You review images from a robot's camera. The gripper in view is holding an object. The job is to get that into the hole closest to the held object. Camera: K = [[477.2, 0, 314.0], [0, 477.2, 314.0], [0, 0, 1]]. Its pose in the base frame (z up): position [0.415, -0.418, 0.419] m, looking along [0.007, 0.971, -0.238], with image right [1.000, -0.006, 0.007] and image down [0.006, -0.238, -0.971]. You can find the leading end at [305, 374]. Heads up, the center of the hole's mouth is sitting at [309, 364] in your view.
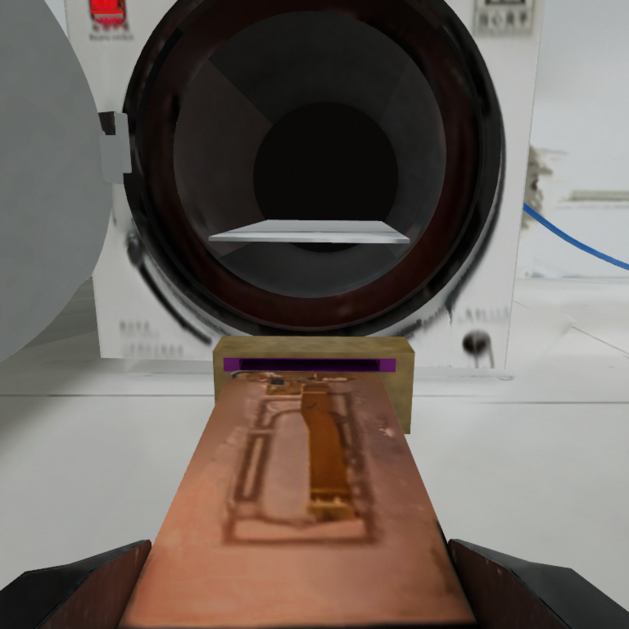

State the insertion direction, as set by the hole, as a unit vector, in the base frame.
[0.00, 1.00, 0.00]
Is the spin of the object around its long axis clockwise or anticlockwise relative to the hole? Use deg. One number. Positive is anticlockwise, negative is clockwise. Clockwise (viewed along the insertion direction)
-1
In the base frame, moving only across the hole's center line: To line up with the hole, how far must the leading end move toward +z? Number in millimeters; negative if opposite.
-4.4
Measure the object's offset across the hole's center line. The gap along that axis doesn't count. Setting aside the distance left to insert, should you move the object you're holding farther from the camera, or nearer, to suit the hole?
Farther
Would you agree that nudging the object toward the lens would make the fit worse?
Yes
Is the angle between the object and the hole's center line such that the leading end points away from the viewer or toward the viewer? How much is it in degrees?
0 deg
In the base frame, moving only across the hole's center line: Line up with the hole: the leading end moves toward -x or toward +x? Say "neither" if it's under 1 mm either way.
+x
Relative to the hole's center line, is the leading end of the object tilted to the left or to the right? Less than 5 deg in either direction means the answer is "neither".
neither
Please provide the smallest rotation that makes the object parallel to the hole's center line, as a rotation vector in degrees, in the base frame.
[0, 0, 0]
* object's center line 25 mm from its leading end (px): [304, 394]
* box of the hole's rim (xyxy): [239, 359, 380, 370]
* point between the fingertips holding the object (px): [301, 546]
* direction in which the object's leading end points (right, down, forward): [-0.01, -0.24, 0.97]
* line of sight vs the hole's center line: 20 deg
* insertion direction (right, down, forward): [-0.01, -0.24, 0.97]
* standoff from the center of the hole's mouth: 25.3 mm
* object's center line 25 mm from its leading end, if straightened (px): [304, 394]
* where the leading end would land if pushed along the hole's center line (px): [305, 357]
